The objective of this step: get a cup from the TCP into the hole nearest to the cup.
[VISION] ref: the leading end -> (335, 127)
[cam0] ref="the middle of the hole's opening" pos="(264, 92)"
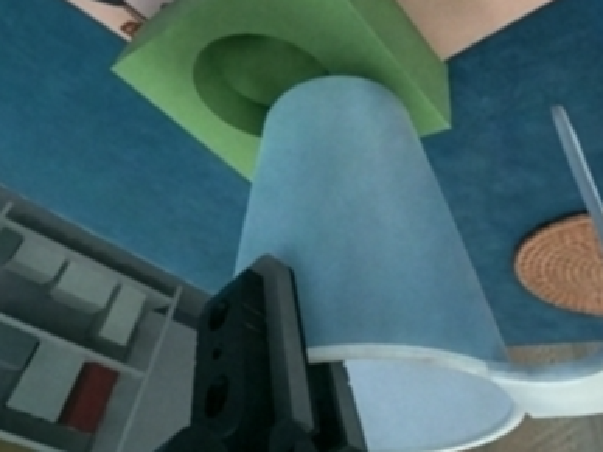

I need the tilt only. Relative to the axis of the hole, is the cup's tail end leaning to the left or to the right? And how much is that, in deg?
right, 10°
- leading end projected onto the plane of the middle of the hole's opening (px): (337, 115)
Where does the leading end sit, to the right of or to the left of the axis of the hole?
right
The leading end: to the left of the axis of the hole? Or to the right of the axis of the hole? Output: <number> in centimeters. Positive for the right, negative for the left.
3.47
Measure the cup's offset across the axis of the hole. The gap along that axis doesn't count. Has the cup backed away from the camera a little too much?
Yes
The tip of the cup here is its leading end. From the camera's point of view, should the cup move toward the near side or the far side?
Toward the near side.
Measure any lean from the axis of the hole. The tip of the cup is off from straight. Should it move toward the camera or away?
toward
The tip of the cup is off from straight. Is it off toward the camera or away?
away
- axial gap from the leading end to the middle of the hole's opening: 0.71 cm
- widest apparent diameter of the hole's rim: 152 px
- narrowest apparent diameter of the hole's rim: 100 px
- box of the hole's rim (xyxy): [192, 33, 339, 140]
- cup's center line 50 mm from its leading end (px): (345, 229)
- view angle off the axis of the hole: 49°
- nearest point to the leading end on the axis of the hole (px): (260, 104)
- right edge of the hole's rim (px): (337, 112)
